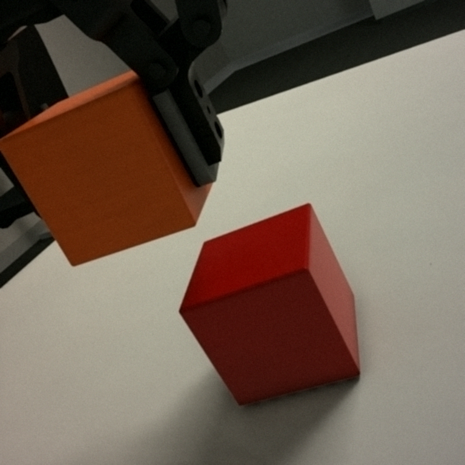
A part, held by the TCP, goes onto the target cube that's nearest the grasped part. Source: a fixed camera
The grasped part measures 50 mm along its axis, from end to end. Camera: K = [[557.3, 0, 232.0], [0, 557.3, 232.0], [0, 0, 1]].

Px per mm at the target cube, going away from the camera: 1.1
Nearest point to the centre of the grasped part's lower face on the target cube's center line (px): (215, 194)
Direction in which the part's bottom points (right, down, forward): [0.39, 0.84, 0.38]
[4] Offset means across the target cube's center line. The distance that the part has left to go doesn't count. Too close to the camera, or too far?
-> Too far.
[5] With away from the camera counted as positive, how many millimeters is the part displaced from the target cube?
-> 15.0 mm
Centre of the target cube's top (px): (247, 252)
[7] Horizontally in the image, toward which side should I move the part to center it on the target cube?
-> The right.
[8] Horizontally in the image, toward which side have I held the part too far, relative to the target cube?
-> The left.
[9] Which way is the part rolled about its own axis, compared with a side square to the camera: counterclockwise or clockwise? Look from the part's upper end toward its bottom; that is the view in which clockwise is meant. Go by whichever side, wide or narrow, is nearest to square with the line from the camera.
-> Clockwise
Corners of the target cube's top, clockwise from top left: (202, 241), (310, 201), (307, 268), (176, 311)
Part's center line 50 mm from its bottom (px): (86, 95)
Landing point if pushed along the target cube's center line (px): (183, 271)
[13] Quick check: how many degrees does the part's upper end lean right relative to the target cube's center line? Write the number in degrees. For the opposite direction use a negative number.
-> 4
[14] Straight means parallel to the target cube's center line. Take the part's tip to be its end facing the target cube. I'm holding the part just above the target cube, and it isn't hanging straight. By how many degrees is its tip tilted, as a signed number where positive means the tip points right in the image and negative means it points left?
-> -4°
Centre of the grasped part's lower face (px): (150, 217)
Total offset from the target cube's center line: 29.4 mm
